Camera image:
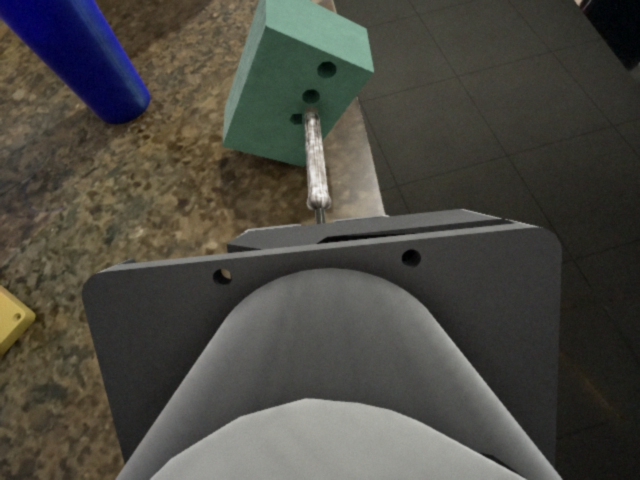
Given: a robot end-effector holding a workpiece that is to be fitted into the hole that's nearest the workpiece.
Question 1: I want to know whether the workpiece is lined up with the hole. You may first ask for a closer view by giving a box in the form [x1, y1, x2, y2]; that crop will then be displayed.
[270, 70, 370, 170]
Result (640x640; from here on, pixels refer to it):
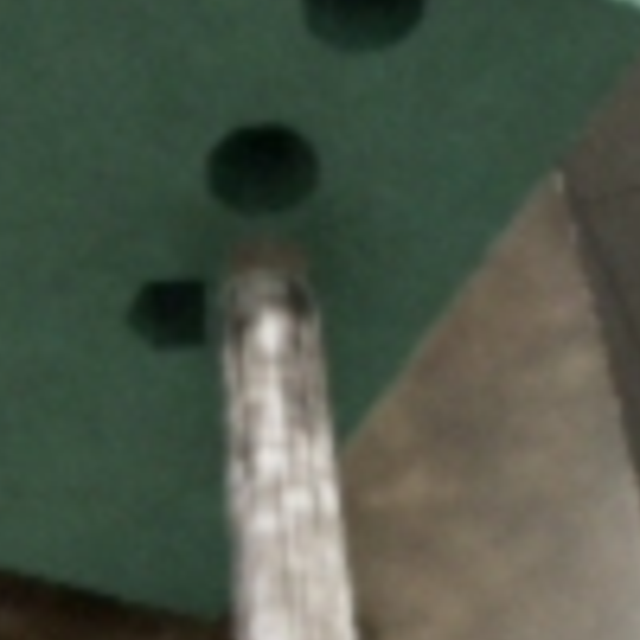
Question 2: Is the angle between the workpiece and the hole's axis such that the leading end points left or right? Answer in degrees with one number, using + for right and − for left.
-1.0
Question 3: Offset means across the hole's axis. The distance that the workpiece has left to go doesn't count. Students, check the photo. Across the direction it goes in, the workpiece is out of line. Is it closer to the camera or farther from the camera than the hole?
Farther
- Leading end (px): [261, 257]
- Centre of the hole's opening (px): [262, 170]
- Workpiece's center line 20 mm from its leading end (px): [275, 415]
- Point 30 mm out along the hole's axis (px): [279, 412]
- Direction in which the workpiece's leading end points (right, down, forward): [-0.08, -0.91, 0.40]
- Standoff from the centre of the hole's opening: 4.3 mm
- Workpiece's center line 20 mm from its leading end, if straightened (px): [271, 415]
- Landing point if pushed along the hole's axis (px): [258, 225]
